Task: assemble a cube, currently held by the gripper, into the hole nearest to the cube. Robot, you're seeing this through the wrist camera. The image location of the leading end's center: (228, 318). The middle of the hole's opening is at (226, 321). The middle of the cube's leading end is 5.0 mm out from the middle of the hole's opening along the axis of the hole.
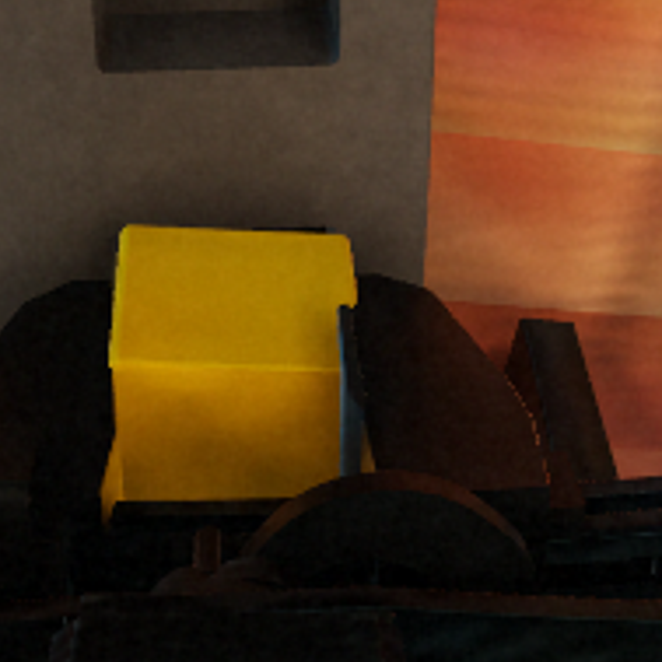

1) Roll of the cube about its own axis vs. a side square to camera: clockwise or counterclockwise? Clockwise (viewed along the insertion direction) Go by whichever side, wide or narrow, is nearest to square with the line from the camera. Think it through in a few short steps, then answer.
Across its leading end, its midline runs from (118, 312) to (338, 322)
Square to the camera, that would run from (118, 319) to (338, 315)
So it's rolled about 5° clockwise
So: Clockwise
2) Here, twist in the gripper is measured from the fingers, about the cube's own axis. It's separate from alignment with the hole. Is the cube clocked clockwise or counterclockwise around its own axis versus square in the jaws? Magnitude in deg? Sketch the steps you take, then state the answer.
Across its leading end, its midline runs from (118, 312) to (338, 322)
Square in the fingers, that would run from (118, 320) to (338, 314)
So it's rolled about 5° clockwise
So: 5° clockwise
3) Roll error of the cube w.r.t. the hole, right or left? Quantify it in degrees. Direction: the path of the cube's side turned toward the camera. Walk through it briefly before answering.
Across its leading end, its midline runs from (118, 312) to (338, 322)
Matched to the hole, that would run from (118, 320) to (338, 314)
So it's rolled about 5° right
So: 5° right
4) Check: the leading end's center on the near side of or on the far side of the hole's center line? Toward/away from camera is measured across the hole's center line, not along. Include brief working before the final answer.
Leading end at (228, 318), hole at (226, 321)
Gap along the axis ≈ 5.0 mm
Pushed straight in, it lands at (227, 295)
Its miss has a component of 26.5 px to the near side
Scale that way ≈ 6.08 px/mm
Offset = 26.5 / 6.08 = 4.4 mm
So: Near side
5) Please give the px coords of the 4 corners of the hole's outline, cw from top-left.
(108, 233), (338, 225), (334, 401), (122, 408)
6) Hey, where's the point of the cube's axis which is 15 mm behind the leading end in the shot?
(229, 392)
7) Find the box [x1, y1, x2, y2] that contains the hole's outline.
[108, 225, 338, 408]
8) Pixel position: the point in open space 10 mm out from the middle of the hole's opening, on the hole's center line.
(227, 368)
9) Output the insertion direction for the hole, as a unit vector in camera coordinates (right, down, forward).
[0.01, -0.41, 0.91]
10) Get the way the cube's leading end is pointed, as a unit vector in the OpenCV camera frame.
[0.02, -0.42, 0.91]
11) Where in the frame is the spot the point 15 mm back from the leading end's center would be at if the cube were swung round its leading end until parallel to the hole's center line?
(230, 391)
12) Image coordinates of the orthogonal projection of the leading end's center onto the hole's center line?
(227, 344)
